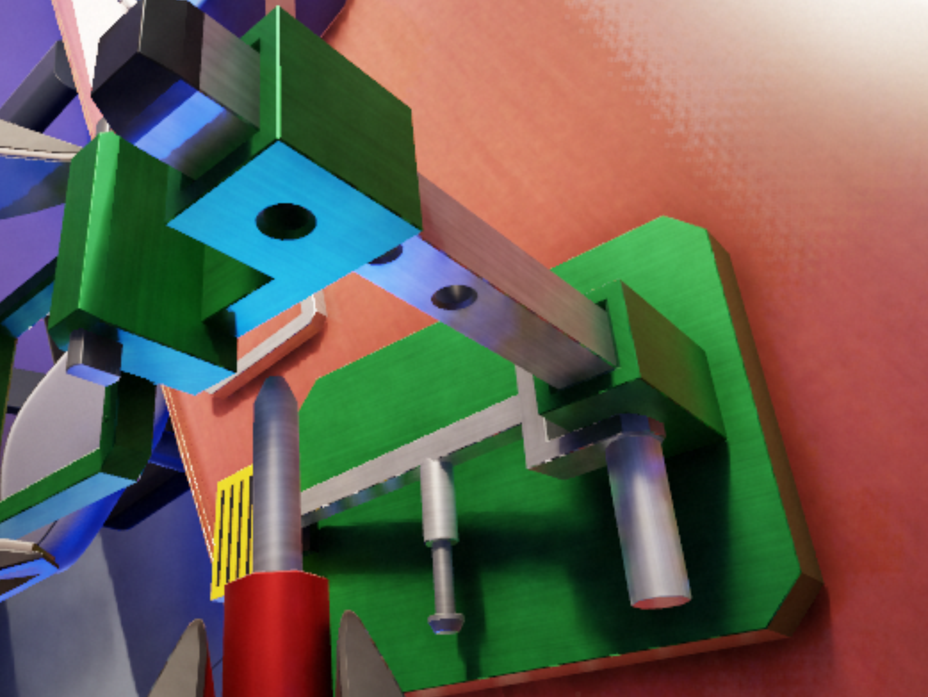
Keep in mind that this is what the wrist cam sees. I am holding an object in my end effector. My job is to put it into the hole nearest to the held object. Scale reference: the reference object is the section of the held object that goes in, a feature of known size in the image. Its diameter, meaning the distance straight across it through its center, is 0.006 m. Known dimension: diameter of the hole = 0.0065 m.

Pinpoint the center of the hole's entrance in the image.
(286, 221)

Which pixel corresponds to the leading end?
(275, 379)

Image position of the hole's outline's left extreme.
(260, 220)

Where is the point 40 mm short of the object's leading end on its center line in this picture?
(278, 682)

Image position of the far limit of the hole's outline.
(286, 235)

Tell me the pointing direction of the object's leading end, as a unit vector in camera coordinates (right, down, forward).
[-0.08, -0.84, 0.53]

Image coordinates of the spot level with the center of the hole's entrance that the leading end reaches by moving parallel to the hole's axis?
(274, 252)

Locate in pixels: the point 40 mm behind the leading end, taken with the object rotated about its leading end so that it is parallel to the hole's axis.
(277, 688)

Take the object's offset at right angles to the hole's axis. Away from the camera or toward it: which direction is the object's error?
Away from the camera.

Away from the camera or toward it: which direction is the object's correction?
Toward the camera.

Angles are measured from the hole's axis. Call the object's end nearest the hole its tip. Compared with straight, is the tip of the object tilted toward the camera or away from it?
The tip is tilted 5° away from the camera.

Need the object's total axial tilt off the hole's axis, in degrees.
5°
